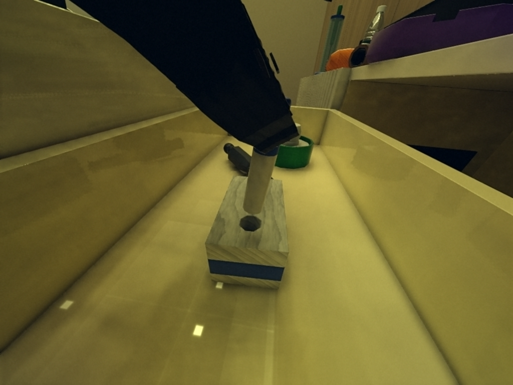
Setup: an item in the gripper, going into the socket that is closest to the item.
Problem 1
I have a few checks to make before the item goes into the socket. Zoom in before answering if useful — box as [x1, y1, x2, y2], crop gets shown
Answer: [170, 110, 330, 270]
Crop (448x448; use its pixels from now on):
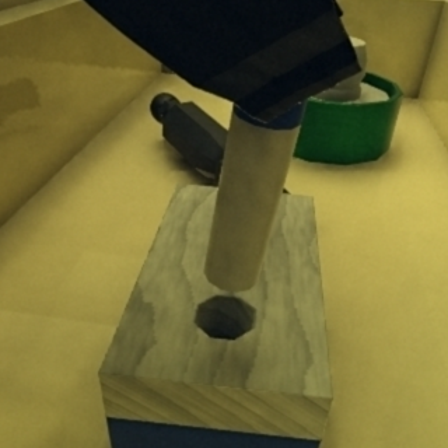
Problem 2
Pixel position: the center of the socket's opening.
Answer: x=225, y=315
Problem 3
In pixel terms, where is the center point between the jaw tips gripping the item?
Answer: x=289, y=93
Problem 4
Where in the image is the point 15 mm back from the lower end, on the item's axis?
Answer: x=248, y=194
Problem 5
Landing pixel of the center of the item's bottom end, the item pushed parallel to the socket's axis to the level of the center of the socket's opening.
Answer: x=227, y=326
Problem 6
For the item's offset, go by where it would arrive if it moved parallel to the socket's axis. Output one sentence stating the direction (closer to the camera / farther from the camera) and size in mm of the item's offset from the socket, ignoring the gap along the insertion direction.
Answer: The item is 3 mm closer to the camera.
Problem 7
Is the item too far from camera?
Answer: No
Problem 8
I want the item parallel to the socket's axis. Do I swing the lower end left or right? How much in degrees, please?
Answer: 7 deg right
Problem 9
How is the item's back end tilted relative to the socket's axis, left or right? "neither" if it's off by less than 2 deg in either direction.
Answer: right
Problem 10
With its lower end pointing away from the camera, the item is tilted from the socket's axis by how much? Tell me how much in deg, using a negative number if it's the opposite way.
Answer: 2
